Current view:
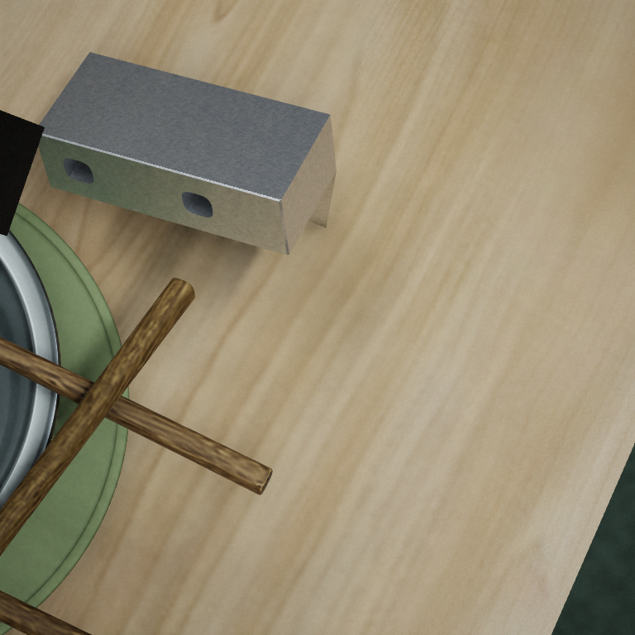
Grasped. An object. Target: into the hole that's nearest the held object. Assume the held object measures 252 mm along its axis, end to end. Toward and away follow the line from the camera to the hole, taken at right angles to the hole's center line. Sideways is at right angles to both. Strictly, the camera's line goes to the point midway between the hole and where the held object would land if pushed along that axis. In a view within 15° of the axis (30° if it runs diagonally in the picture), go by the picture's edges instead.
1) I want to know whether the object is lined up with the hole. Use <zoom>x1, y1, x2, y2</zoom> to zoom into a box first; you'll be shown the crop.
<zoom>60, 150, 330, 420</zoom>
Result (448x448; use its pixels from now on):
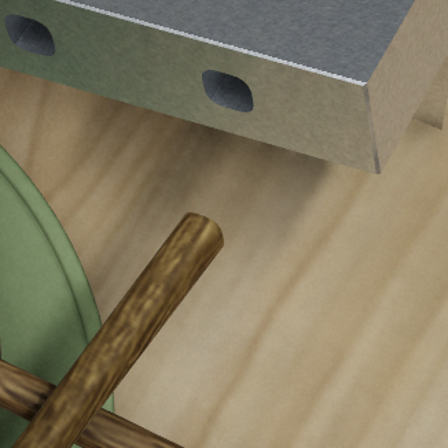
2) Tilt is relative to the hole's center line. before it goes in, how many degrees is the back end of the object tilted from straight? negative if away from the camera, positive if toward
-3.2°
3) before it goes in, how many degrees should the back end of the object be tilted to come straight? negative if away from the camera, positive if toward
+3.2°
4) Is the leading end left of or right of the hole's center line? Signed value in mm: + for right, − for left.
8.6
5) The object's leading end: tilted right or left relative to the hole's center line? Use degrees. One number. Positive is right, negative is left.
5.4
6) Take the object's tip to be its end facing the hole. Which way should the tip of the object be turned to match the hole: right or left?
Left
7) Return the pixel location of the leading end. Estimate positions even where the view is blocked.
(206,227)
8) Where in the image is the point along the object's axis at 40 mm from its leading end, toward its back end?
(70,407)
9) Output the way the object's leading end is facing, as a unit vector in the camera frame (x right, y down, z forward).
[0.50, -0.72, 0.49]
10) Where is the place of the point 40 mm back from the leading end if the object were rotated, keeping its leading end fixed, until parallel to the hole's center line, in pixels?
(94,415)
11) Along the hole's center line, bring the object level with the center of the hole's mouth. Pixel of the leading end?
(274,113)
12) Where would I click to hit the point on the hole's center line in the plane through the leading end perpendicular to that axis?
(158,204)
